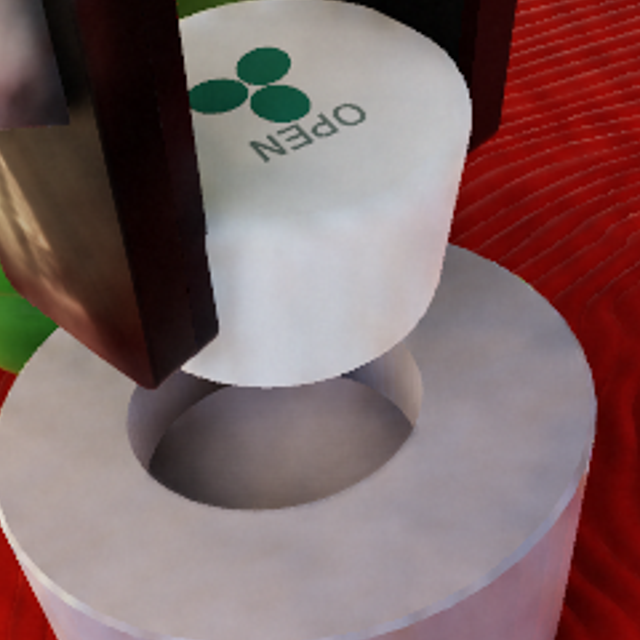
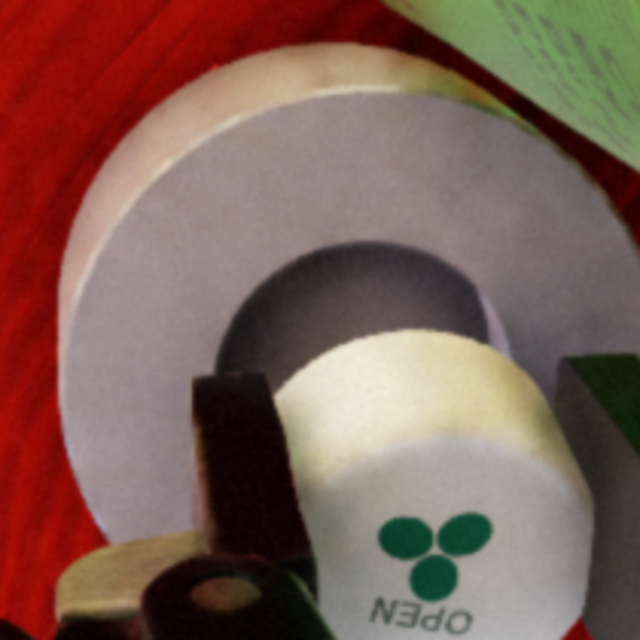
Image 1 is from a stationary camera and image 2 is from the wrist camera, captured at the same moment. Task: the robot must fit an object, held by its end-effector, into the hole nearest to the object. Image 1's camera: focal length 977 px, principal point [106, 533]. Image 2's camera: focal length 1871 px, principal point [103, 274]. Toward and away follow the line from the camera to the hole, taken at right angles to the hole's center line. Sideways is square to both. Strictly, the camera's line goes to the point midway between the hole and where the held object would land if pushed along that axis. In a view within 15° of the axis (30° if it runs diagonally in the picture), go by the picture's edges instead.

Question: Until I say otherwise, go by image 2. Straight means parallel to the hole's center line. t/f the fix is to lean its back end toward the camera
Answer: true
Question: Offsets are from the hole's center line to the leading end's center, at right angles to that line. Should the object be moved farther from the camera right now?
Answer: No
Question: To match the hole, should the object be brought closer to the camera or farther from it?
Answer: Closer
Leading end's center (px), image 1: [268, 267]
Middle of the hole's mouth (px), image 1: [268, 398]
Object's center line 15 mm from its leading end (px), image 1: [272, 125]
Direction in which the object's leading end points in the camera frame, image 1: [0.12, 0.52, 0.85]
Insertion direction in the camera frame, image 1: [0.24, 0.63, 0.74]
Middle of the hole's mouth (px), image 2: [362, 386]
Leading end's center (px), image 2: [399, 464]
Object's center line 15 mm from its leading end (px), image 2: [429, 555]
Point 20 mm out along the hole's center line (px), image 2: [396, 454]
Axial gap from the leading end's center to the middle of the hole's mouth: 17.2 mm
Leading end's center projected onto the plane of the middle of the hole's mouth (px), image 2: [369, 405]
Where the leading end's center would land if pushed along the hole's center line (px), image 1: [287, 403]
